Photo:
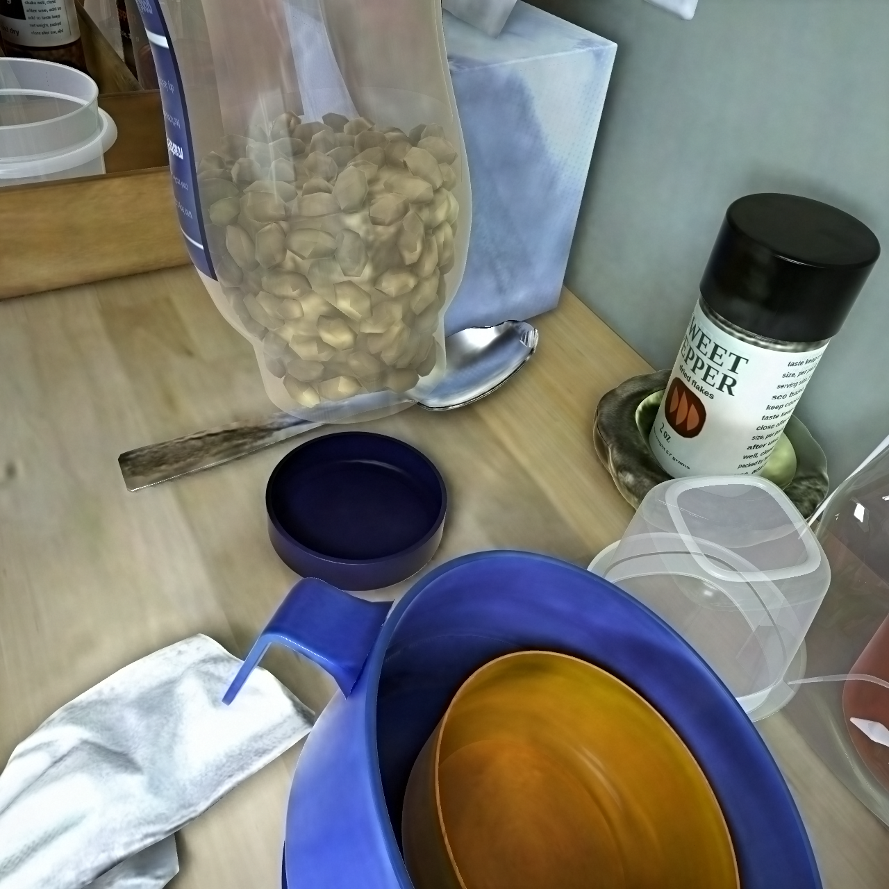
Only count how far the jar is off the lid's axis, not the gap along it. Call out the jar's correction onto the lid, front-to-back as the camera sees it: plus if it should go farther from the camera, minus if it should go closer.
-11.7 mm
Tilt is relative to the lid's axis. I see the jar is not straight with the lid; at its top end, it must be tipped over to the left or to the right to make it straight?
It must be tipped to the right.
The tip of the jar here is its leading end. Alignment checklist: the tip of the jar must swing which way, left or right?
left
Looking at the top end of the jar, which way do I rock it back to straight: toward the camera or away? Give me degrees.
Toward the camera, 6°
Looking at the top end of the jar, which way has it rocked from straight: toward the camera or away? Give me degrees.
Away from the camera, 6°
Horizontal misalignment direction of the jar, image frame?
left
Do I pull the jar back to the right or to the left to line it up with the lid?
right
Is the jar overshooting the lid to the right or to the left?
left
